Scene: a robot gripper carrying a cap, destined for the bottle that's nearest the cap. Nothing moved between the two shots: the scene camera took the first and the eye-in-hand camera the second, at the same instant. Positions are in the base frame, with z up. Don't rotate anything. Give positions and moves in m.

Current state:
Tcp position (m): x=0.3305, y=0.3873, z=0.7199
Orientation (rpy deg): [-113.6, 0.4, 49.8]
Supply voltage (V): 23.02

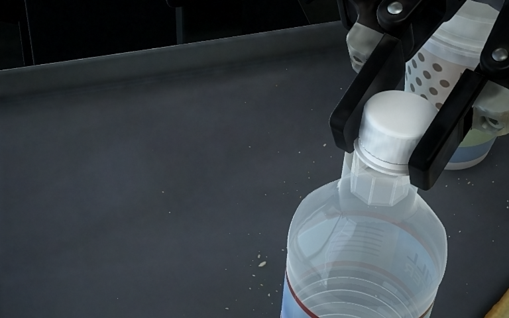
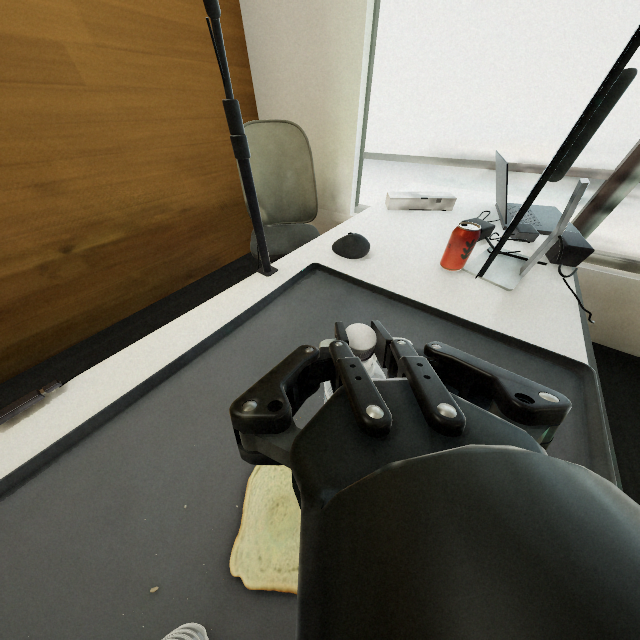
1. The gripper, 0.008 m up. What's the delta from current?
x=0.0000, y=0.0000, z=0.0080
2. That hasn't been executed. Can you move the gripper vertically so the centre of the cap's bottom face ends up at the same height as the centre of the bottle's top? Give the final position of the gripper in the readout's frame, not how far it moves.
x=0.3305, y=0.3873, z=0.7119
